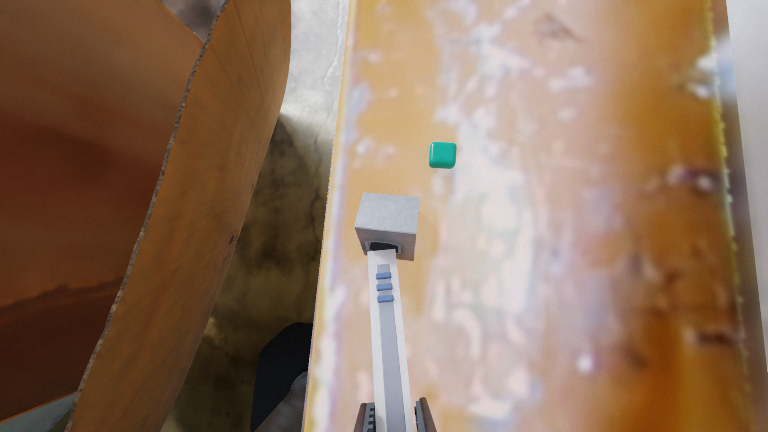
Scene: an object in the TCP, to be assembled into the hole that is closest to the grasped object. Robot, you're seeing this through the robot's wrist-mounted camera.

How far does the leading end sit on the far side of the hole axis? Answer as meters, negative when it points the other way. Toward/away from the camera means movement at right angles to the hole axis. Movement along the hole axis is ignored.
0.002

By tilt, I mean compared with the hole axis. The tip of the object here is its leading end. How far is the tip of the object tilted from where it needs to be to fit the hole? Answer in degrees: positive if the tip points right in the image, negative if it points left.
-14°

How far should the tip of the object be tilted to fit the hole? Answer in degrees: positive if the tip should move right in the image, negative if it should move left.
+14°
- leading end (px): [381, 253]
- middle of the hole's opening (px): [383, 247]
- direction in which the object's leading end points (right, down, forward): [-0.08, -0.84, 0.54]
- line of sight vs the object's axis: 66 degrees
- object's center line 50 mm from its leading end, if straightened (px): [368, 332]
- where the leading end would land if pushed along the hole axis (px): [382, 248]
